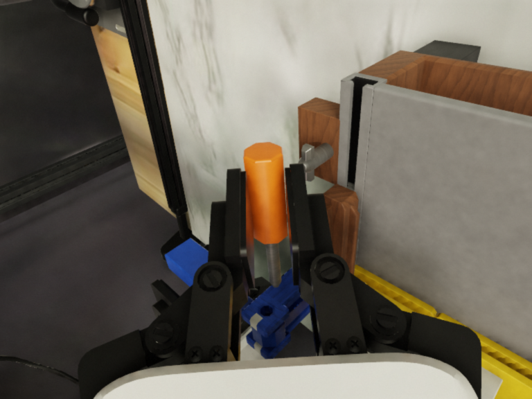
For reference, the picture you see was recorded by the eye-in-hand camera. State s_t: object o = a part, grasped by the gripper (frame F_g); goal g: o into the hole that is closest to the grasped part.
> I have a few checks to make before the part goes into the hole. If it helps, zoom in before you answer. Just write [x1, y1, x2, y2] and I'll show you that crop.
[220, 230, 320, 330]
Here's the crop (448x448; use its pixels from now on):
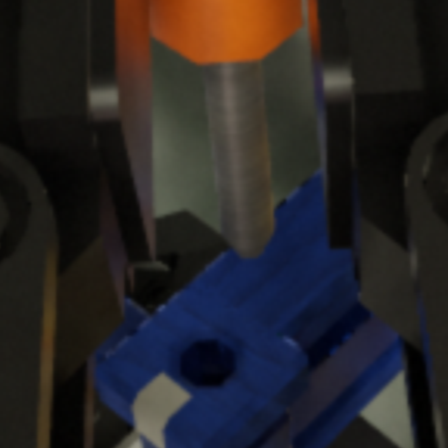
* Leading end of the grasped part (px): (250, 250)
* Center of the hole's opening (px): (206, 357)
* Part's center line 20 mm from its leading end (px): (237, 125)
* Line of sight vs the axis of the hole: 36.5 degrees
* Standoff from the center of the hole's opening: 16.5 mm
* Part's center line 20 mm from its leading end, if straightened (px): (239, 126)
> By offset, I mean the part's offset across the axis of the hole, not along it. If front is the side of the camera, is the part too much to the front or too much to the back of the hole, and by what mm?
Too much to the back, 1.4 mm.
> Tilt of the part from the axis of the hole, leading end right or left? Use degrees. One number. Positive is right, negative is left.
0.5
